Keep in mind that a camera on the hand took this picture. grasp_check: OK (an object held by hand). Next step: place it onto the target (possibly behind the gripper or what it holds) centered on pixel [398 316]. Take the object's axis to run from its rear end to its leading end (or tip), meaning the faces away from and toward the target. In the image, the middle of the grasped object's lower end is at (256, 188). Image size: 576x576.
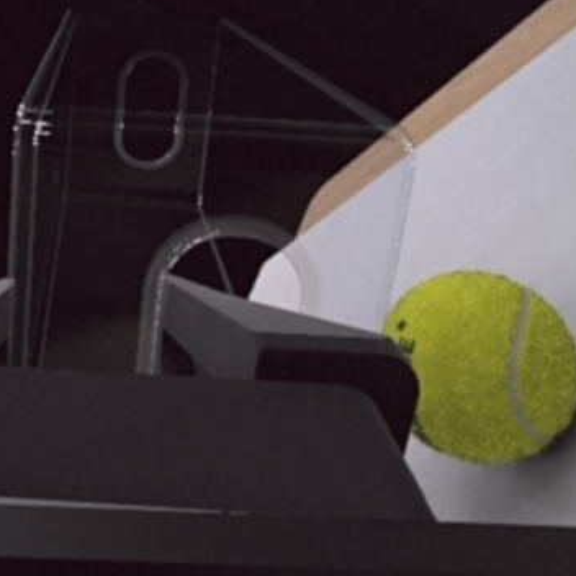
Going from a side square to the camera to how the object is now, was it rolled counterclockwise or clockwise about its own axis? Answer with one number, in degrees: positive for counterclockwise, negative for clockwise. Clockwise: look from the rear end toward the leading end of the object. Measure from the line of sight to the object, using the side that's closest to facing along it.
-16

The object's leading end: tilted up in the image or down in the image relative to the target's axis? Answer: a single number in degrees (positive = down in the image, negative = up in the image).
-28

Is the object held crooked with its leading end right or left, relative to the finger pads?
Right

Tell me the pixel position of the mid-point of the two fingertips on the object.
(86, 304)

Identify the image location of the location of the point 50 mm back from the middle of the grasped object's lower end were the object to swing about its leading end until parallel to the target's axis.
(135, 111)

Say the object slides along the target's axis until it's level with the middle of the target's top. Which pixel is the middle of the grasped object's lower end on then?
(416, 289)

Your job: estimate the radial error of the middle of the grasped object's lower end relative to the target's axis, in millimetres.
11 mm

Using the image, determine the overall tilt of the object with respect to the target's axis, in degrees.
28 deg
